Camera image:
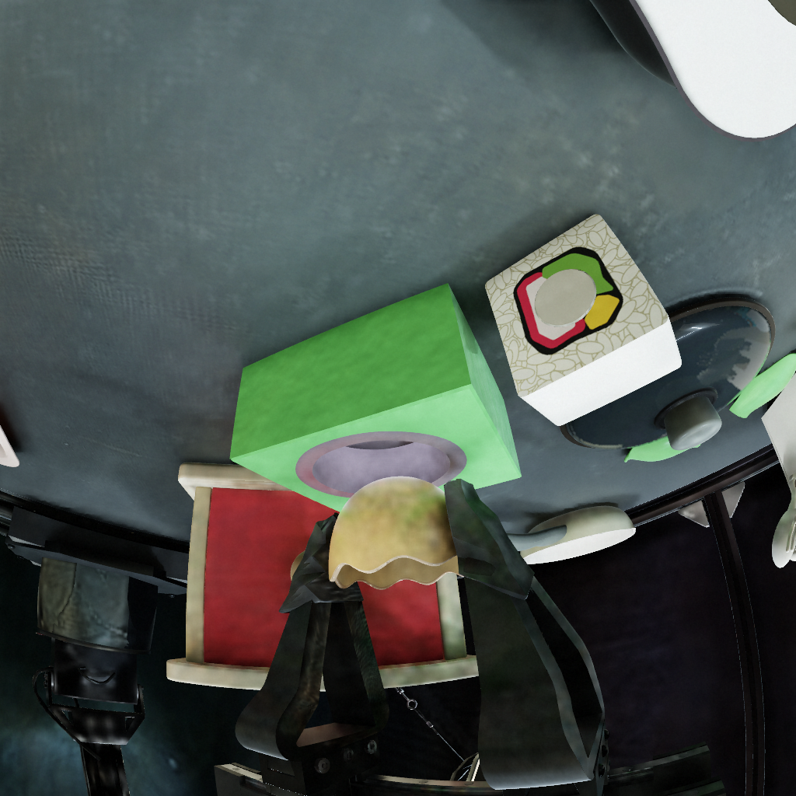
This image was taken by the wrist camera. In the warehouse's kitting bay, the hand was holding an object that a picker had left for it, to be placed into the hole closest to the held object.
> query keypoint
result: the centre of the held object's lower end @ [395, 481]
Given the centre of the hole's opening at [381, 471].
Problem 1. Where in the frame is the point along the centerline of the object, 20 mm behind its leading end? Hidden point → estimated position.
[400, 543]
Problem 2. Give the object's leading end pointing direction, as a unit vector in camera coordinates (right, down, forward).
[-0.08, -0.83, 0.55]
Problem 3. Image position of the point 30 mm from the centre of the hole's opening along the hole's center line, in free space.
[388, 567]
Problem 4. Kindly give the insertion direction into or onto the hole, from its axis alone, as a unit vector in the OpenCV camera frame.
[-0.08, -0.84, 0.54]
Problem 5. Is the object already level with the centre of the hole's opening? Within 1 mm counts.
no
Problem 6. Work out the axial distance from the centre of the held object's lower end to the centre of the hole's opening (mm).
3
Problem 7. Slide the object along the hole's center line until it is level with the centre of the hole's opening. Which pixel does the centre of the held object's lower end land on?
[394, 472]
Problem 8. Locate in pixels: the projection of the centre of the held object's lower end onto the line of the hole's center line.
[382, 480]
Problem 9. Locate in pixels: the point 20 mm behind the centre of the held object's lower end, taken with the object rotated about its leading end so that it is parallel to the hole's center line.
[400, 544]
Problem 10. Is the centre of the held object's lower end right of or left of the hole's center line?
right
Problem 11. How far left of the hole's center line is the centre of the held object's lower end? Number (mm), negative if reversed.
-4
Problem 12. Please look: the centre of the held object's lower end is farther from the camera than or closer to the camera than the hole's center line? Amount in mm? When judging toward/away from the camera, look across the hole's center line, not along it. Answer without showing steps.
2 mm farther
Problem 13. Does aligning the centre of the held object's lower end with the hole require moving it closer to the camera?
yes
